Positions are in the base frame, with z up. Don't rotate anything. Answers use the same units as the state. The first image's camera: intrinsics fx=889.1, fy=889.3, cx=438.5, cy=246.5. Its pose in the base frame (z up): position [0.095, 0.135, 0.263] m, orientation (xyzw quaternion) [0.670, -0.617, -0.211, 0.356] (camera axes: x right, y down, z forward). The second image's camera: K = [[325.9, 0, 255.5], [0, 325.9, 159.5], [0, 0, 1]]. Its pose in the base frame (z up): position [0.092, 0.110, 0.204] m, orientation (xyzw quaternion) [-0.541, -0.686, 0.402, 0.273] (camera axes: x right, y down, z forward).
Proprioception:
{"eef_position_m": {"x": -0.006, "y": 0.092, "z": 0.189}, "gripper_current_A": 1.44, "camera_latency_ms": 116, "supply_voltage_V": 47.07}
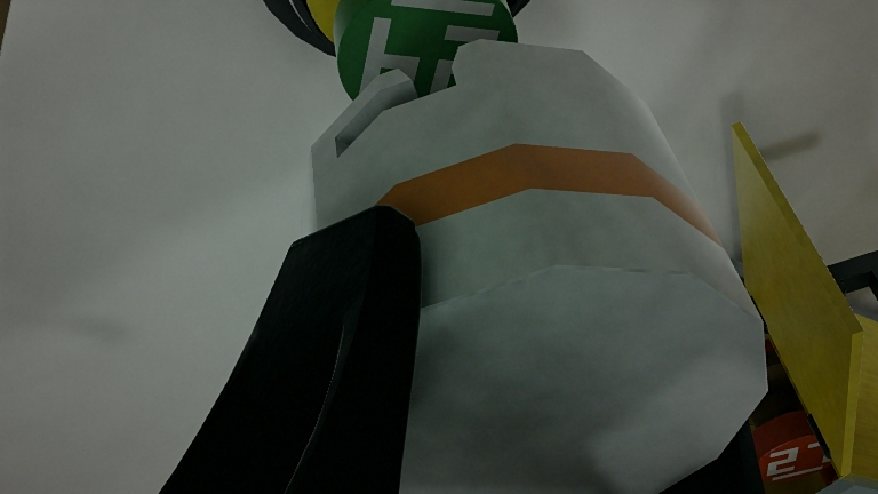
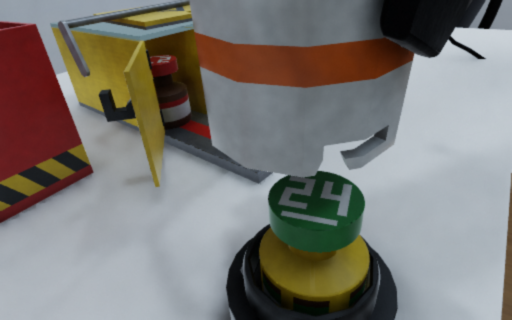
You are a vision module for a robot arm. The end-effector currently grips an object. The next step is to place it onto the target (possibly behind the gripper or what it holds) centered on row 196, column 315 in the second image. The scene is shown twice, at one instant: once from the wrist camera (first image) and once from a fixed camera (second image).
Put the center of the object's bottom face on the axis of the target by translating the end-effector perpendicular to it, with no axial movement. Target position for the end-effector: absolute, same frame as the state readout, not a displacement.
{"x": 0.007, "y": 0.100, "z": 0.189}

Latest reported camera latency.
116 ms
